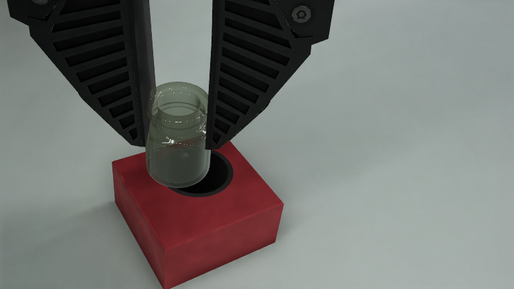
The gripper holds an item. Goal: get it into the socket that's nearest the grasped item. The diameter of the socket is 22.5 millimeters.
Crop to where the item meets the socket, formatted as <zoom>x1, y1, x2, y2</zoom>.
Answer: <zoom>70, 30, 270, 230</zoom>
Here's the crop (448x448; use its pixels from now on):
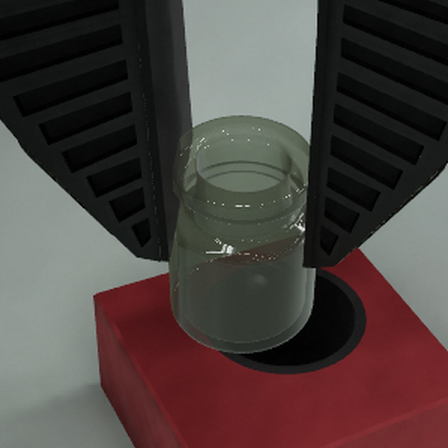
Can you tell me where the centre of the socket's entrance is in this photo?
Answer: [284, 314]
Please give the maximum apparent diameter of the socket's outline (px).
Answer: 143
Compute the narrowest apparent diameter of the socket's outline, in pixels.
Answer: 97
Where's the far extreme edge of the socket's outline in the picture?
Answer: [285, 268]
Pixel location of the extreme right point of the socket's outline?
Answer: [355, 317]
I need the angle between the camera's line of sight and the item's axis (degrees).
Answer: 42
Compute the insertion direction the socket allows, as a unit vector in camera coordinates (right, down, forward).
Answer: [-0.12, 0.76, 0.64]
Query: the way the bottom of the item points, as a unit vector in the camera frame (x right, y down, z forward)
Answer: [-0.11, 0.70, 0.70]
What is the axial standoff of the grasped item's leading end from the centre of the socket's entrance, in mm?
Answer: 4
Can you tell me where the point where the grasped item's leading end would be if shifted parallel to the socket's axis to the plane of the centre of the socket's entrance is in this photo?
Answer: [242, 320]
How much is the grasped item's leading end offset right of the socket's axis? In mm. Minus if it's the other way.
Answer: -7
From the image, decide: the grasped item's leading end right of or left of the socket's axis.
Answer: Left
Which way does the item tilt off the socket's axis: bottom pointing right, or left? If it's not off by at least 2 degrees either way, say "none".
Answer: none
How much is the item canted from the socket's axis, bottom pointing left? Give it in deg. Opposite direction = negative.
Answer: -1
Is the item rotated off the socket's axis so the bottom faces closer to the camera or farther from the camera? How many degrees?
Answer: 5 degrees farther
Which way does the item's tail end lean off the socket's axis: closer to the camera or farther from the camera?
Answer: Closer
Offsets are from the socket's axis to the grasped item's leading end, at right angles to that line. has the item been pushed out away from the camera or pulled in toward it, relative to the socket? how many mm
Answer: pulled in toward the camera, 2 mm
